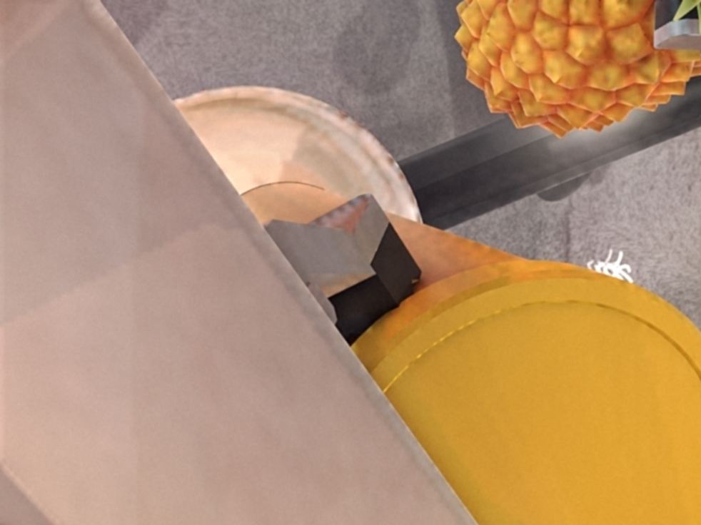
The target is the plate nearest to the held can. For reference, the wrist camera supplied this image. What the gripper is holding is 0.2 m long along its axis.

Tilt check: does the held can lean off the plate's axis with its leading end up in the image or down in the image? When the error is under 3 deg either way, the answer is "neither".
neither
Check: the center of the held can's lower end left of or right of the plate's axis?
left
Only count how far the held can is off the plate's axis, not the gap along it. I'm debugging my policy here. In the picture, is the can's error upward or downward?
Upward
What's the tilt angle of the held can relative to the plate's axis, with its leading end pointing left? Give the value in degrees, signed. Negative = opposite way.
0
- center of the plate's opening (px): (254, 269)
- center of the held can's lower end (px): (286, 273)
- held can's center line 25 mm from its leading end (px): (299, 285)
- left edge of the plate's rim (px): (66, 277)
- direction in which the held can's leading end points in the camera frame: [-0.27, -0.17, 0.95]
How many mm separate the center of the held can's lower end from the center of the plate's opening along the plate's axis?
Unclear from nearly end-on: probably 130 to 177 mm. A look from the side would help.
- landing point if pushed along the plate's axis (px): (237, 226)
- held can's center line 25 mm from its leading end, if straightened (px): (299, 285)
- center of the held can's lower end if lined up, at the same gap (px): (308, 334)
